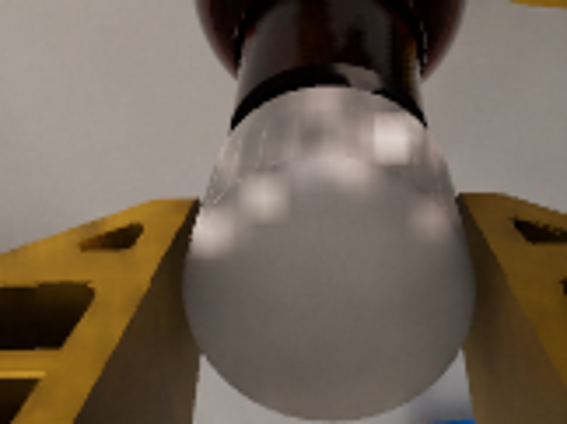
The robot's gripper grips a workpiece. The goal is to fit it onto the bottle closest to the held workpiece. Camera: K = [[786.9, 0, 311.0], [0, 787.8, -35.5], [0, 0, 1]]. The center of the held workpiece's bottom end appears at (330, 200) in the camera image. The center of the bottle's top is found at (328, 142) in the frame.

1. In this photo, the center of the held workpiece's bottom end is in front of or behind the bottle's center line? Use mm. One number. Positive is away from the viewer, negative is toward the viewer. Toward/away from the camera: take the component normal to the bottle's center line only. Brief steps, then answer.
Leading end at (330, 200), bottle at (328, 142)
Gap along the axis ≈ 7.2 mm
Pushed straight on, it lands at (330, 158)
Its miss has a component of 15.4 px away from the viewer
Scale that way ≈ 5.73 px/mm
Offset = 15.4 / 5.73 = 2.7 mm
So: 2.7

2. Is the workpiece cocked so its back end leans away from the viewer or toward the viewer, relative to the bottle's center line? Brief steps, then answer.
Leading end at (330, 200)
20 mm back along its center line: (327, 303)
If it were straight, that would be at (329, 353)
The difference has a component of 40.1 px toward the viewer
At about 6.31 px/mm, that's 40.1 / 6.31 = 6.4 mm
Its back end leans asin(6.4 / 20) = 19° that way, so its leading end points away from the viewer
So: toward

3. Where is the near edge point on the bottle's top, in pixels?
(329, 62)

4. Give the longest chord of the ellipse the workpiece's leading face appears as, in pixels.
243

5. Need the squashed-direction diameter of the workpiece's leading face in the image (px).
221

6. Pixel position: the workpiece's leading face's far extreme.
(329, 308)

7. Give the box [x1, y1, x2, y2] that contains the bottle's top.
[228, 63, 428, 212]

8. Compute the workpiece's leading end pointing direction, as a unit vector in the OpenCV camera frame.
[0.04, -0.21, 0.98]

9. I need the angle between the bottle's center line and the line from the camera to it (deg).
43

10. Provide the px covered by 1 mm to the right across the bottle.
7.8
